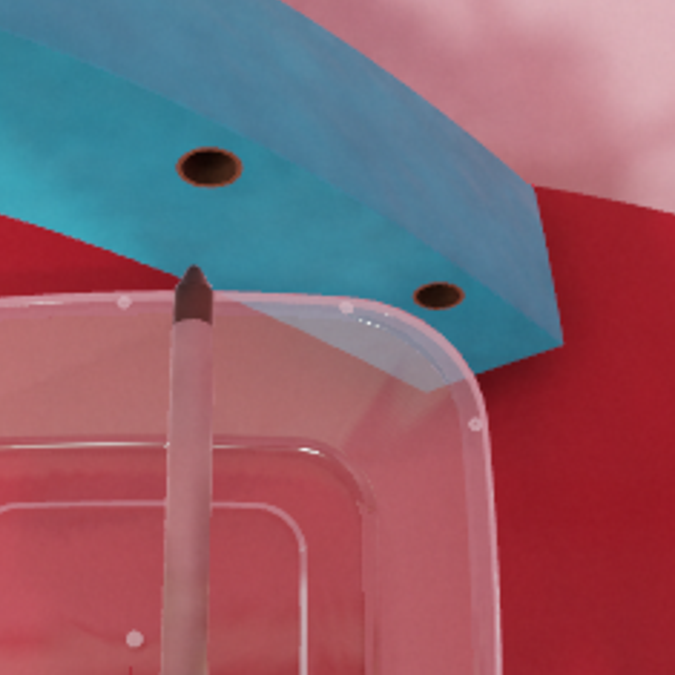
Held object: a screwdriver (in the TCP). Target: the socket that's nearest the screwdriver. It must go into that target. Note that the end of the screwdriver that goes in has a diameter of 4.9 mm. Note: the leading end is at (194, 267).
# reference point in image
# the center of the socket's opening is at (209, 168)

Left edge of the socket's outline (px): (181, 167)
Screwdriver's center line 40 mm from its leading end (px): (185, 581)
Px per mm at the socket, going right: 7.4
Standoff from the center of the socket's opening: 22.8 mm
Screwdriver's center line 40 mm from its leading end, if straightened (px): (189, 583)
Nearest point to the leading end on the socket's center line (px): (209, 296)
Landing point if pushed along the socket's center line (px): (195, 136)
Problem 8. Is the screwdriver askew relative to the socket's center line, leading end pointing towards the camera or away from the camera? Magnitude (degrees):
Away, 1°
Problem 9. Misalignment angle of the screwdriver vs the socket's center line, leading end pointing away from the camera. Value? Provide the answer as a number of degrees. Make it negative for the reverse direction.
1
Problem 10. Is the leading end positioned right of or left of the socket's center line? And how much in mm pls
Left, 1.9 mm
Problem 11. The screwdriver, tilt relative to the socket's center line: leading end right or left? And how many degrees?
Right, 1°
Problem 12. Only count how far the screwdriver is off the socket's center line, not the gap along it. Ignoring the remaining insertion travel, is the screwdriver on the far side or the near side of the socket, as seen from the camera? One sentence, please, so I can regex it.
It is on the near side.
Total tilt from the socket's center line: 1°
